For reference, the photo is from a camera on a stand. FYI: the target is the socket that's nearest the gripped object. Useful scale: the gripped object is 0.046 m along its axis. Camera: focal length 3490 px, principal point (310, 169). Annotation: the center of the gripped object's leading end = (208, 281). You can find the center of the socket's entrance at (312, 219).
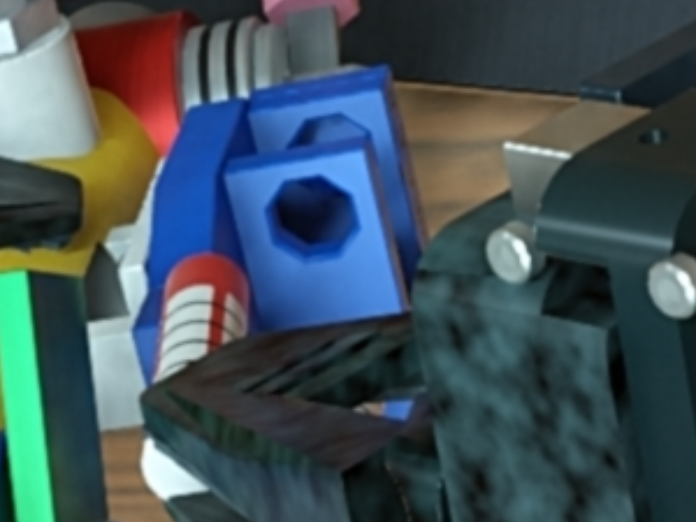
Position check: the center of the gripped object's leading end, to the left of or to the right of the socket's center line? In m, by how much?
0.0089 m left
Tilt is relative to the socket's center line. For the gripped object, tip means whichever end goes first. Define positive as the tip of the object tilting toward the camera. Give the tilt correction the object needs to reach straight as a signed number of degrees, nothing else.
3
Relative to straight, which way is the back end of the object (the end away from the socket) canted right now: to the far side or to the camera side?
Camera side
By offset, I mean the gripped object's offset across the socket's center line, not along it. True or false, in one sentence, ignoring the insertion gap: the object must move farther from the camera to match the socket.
True, it must move farther from the camera.
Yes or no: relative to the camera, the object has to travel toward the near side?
No
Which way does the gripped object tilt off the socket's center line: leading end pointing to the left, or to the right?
left
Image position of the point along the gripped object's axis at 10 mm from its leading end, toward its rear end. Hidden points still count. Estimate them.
(204, 317)
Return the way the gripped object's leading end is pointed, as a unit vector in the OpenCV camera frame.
[0.01, -0.35, 0.94]
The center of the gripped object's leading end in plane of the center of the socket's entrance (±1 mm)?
no
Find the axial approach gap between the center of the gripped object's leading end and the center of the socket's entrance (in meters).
0.0316
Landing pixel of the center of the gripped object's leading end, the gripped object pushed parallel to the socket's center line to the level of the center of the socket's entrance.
(247, 173)
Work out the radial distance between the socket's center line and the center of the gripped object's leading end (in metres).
0.0094
